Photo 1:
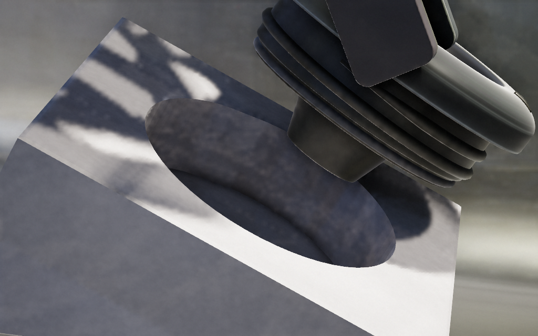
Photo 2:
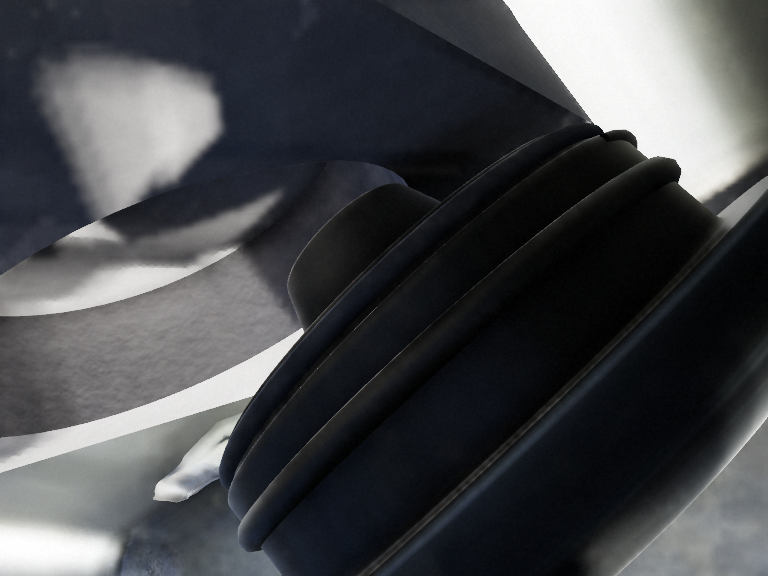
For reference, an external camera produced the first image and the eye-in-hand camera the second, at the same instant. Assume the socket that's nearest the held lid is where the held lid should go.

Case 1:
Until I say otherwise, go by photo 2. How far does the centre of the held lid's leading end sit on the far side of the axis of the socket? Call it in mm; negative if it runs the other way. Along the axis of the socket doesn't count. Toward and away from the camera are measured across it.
-7.6
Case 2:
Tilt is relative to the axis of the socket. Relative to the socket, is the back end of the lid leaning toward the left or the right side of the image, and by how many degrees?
Toward the right side, 12 degrees
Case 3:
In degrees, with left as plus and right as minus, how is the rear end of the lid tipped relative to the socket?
-12°
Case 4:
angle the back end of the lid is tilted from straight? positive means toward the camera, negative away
+2°
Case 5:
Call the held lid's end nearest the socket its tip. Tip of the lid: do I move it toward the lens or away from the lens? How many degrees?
Toward the lens, 2°
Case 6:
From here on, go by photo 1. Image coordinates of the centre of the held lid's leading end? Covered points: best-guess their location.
(320, 157)
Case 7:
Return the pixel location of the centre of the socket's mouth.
(272, 178)
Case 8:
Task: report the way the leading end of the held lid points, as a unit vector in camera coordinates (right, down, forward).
[-0.58, 0.79, 0.18]
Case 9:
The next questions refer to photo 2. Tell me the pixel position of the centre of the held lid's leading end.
(348, 241)
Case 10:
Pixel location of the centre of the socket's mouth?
(202, 314)
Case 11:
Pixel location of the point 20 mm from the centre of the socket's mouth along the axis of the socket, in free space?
(256, 425)
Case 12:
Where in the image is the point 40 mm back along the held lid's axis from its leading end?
(537, 440)
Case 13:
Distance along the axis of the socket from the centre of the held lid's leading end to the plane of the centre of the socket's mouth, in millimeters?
3.1 mm
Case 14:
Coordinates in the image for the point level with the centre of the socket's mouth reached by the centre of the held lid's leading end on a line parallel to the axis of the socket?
(338, 225)
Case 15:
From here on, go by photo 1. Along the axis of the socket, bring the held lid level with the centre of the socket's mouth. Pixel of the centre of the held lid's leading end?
(315, 166)
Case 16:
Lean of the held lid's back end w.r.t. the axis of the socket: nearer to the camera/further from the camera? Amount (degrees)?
further, 11 degrees
